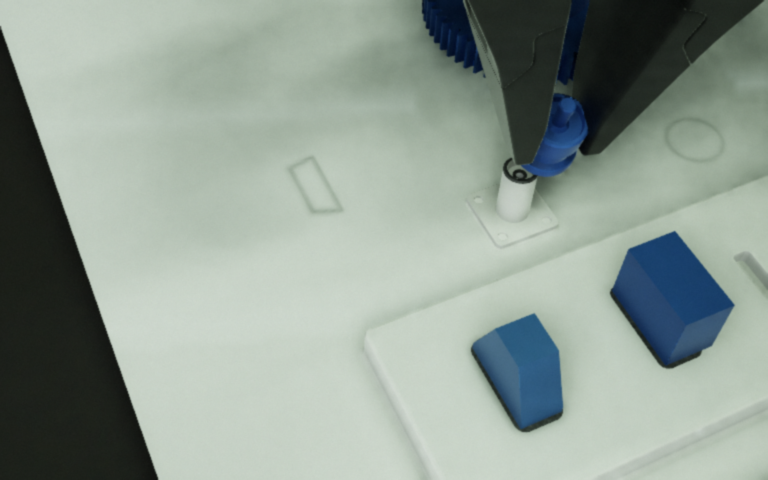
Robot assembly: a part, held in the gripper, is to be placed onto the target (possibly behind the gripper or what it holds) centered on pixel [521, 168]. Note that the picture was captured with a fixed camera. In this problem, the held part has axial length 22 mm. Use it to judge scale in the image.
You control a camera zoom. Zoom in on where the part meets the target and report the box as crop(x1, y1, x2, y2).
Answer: crop(470, 40, 640, 210)
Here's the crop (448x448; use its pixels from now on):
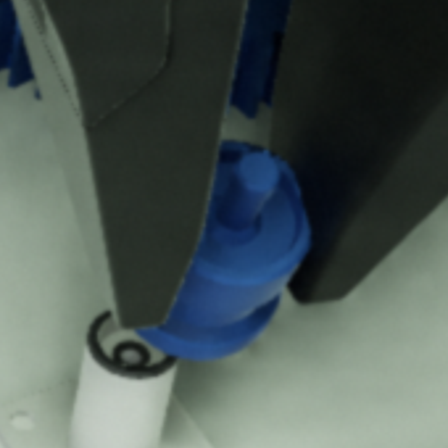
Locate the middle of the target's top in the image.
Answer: (134,339)
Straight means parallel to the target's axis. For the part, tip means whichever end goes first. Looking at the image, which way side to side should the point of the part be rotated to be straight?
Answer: Right
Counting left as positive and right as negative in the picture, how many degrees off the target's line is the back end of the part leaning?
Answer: -6.7°
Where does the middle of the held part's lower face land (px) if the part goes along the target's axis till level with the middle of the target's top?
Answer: (187,313)
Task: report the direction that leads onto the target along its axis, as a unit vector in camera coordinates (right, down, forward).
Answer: [-0.03, 0.59, 0.80]
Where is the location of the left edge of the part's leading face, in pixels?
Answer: (113,266)
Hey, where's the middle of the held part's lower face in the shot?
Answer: (193,287)
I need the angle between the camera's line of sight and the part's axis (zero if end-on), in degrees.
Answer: 28.9
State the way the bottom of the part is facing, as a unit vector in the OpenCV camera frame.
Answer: [-0.07, 0.35, 0.93]
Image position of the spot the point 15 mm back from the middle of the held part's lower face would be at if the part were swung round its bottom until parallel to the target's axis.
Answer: (221,168)
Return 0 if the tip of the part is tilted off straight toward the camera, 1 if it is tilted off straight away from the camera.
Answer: 1
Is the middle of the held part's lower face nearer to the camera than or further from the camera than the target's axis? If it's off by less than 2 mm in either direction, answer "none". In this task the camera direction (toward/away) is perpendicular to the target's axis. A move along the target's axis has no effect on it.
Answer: Further
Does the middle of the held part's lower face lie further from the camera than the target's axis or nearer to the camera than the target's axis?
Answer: Further
